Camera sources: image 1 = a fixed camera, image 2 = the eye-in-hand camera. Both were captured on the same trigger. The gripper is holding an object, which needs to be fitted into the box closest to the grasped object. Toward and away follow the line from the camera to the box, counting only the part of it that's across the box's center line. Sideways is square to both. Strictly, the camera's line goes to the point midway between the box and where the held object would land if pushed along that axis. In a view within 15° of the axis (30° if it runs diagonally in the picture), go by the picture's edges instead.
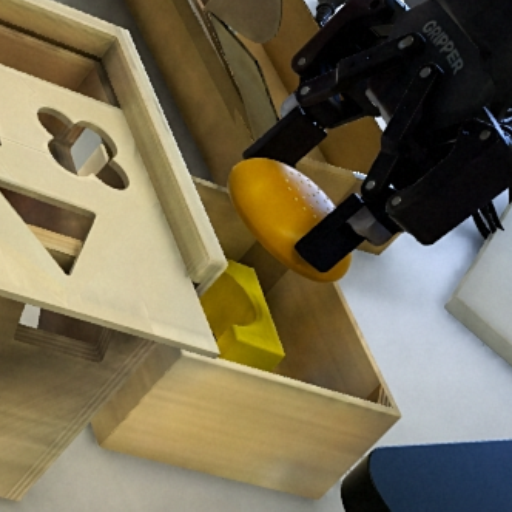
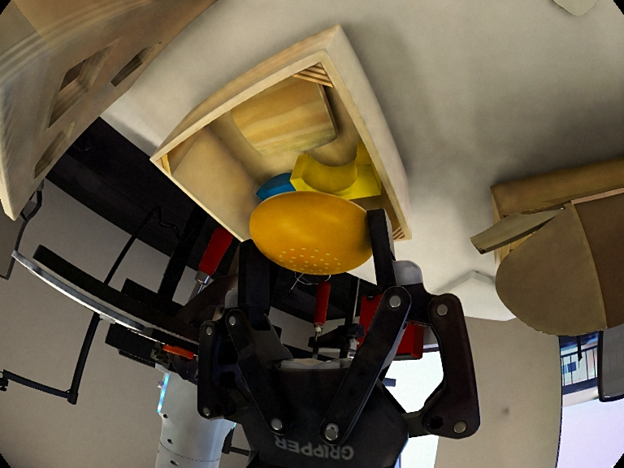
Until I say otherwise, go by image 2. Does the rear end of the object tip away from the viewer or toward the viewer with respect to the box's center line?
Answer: away
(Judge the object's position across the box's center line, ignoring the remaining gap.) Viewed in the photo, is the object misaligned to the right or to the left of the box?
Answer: Right
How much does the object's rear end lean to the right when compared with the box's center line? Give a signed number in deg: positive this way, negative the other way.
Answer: 3
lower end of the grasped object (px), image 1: (282, 227)
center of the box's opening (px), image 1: (249, 278)
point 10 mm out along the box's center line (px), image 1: (263, 264)
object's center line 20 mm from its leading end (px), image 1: (311, 199)
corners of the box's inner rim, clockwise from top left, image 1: (109, 151), (302, 218), (393, 408), (187, 349)
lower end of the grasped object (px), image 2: (314, 229)
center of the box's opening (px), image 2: (279, 196)
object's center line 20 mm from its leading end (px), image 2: (309, 261)
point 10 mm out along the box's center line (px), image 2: (275, 209)
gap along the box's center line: 19 mm
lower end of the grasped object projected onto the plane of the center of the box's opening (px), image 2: (319, 204)
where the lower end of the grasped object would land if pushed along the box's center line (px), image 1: (258, 254)
